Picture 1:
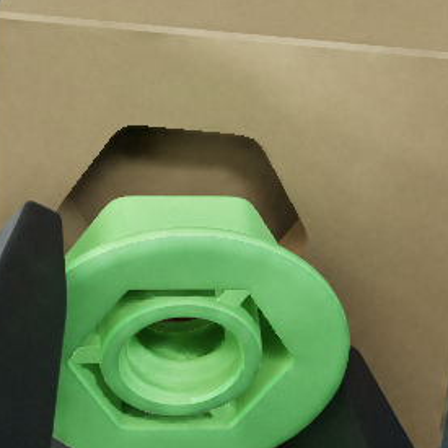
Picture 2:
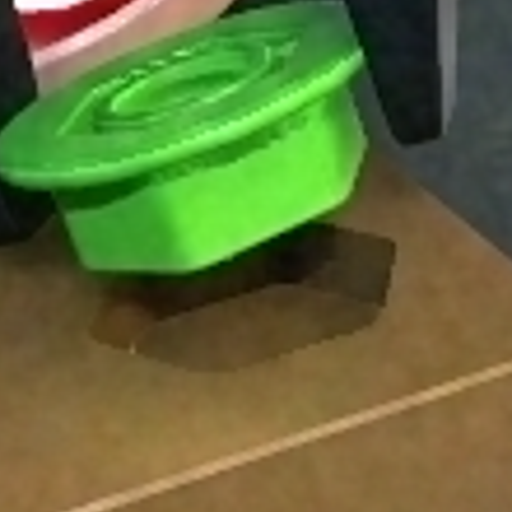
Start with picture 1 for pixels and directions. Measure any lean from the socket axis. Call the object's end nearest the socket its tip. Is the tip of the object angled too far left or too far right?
Too far left
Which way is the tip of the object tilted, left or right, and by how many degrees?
Left, 8 degrees
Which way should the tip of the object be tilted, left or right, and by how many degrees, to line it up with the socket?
Right, 8 degrees
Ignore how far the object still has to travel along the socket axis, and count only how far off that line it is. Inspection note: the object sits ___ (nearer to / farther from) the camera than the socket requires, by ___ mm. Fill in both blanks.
Farther from, 1.7 mm
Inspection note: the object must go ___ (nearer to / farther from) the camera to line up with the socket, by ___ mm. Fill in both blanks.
Nearer to, 1.7 mm
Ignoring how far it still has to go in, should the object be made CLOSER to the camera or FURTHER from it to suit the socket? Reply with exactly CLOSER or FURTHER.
CLOSER
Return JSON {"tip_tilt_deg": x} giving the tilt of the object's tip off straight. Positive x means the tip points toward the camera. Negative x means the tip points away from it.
{"tip_tilt_deg": 8}
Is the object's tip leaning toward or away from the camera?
It's leaning toward the camera.
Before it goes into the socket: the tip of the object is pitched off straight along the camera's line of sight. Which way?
Toward the lens
